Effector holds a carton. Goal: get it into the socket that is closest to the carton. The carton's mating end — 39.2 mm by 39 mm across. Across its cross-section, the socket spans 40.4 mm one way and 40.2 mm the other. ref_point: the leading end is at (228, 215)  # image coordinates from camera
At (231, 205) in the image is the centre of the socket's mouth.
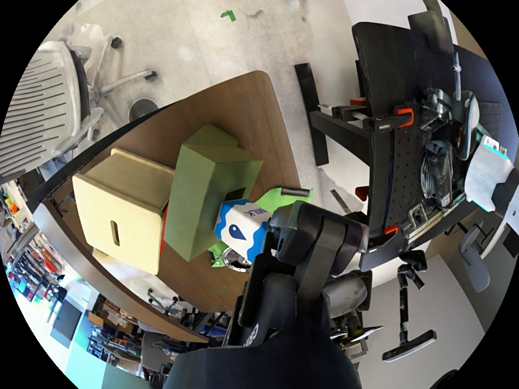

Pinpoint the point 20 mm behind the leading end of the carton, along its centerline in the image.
(242, 224)

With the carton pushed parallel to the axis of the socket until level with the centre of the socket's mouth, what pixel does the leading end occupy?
(225, 213)

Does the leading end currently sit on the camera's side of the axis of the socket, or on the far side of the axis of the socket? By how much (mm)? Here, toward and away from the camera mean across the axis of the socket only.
Unclear from this view: somewhere between 8.0 mm to the camera's side and 5.0 mm to the far side. I'd look again from closer, or from another side.

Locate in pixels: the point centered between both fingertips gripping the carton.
(271, 241)

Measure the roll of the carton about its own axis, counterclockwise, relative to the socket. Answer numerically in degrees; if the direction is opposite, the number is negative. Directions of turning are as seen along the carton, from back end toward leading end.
-2

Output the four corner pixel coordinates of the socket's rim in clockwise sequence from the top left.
(227, 192), (246, 186), (235, 215), (215, 225)

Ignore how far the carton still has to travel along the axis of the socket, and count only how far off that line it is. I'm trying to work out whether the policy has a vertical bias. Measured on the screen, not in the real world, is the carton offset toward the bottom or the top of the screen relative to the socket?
Bottom

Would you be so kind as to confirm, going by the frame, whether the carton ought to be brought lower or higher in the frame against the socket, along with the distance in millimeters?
Higher, 10.8 mm

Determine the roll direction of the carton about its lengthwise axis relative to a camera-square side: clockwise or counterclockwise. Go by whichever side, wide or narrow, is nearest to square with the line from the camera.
counterclockwise

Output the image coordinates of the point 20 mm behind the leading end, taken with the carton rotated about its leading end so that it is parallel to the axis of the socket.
(243, 225)

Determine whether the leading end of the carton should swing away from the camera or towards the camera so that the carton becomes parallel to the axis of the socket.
towards

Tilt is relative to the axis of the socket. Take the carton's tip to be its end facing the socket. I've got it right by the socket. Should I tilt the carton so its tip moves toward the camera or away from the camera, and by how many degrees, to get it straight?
Tip toward the camera, 12°
